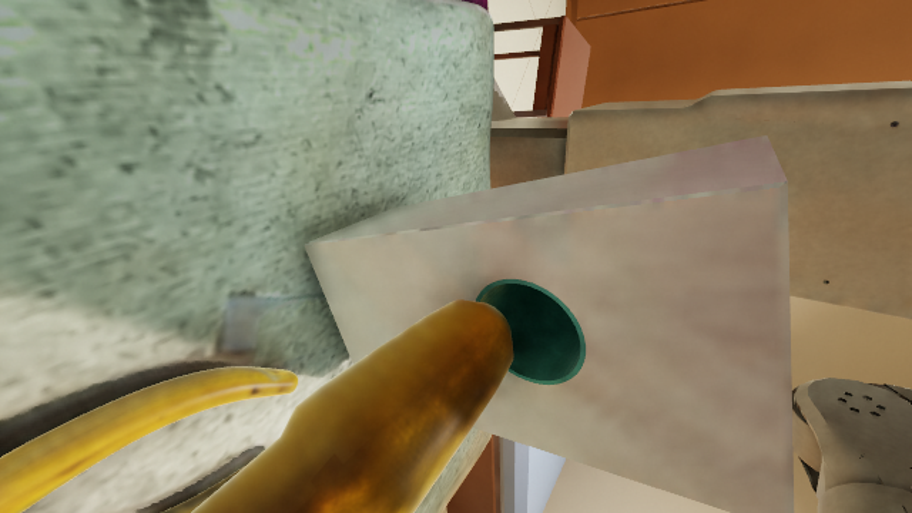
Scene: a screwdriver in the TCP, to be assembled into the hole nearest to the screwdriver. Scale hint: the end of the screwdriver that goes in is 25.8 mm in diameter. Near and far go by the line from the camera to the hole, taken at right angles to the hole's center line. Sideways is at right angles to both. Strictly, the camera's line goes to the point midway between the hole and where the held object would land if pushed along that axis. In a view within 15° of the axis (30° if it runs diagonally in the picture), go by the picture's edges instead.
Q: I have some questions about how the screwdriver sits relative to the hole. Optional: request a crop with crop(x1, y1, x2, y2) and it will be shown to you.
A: crop(320, 103, 730, 513)
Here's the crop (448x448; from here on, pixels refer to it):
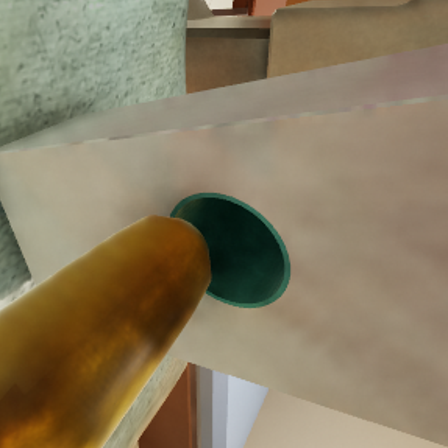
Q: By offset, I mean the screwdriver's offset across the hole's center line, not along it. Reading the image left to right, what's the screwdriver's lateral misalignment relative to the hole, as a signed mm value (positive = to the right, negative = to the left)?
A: -7 mm
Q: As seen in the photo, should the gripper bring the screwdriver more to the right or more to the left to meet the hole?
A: It should bring it more to the right.
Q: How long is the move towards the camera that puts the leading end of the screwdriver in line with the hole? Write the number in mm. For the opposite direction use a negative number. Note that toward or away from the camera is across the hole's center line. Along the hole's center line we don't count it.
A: -1
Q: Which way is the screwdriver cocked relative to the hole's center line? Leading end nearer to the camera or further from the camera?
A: nearer
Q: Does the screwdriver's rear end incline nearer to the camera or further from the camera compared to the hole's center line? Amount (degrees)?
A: further, 13°
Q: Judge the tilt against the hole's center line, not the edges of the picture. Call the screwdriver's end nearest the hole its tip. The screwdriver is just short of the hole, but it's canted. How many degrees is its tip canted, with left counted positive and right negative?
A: -2°
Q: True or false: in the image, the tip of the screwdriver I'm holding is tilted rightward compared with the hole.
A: True
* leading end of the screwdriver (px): (188, 238)
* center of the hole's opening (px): (223, 252)
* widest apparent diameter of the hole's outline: 127 px
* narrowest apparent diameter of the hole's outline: 89 px
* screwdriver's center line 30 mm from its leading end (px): (80, 344)
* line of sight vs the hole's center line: 44°
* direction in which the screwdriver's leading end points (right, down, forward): [0.67, -0.50, 0.55]
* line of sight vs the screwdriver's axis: 59°
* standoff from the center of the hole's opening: 5 mm
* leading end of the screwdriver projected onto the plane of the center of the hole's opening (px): (198, 227)
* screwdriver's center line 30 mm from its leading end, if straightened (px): (91, 336)
